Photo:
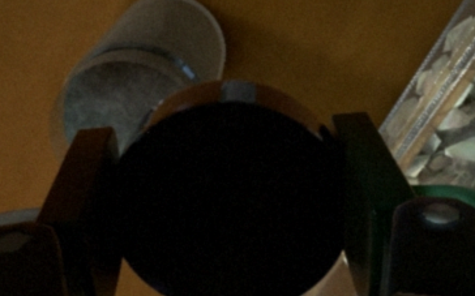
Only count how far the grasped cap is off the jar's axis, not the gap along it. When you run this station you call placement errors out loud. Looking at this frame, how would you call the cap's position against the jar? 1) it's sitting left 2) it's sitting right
2

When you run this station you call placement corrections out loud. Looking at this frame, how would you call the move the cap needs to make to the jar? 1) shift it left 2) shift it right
1

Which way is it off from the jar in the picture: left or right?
Right

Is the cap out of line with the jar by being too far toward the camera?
Yes

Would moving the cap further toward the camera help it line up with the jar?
No

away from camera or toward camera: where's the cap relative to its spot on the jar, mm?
toward camera, 11.2 mm
